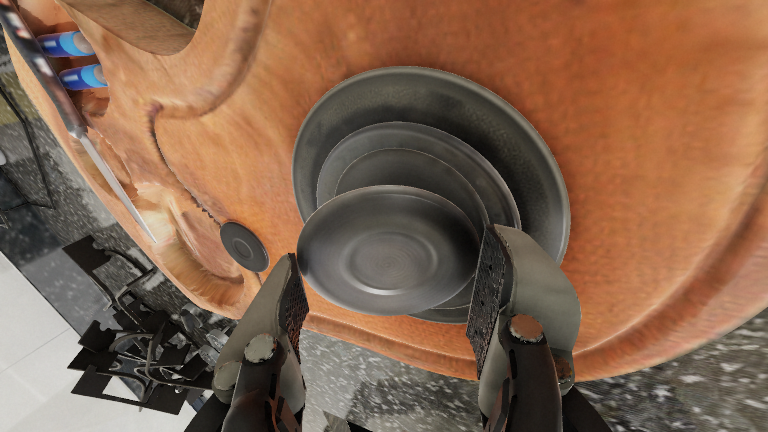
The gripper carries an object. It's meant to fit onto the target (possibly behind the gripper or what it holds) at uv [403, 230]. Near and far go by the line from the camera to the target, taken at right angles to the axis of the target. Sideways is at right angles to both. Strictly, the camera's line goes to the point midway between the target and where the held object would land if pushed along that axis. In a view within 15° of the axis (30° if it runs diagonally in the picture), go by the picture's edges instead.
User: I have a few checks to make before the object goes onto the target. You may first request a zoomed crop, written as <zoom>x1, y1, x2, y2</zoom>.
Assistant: <zoom>260, 100, 550, 390</zoom>
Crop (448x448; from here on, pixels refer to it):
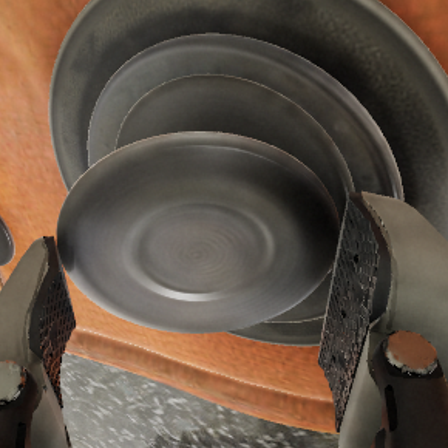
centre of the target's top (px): x=220, y=201
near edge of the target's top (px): x=286, y=105
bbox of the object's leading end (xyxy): [57, 130, 337, 326]
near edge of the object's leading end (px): x=263, y=140
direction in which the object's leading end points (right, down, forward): [0.00, -0.63, 0.78]
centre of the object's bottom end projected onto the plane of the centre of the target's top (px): x=220, y=212
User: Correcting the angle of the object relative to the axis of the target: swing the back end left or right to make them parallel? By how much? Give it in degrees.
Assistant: left, 25°
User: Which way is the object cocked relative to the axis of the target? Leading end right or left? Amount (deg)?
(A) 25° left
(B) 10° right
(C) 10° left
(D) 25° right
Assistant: A
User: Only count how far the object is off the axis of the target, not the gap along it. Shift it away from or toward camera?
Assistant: Toward
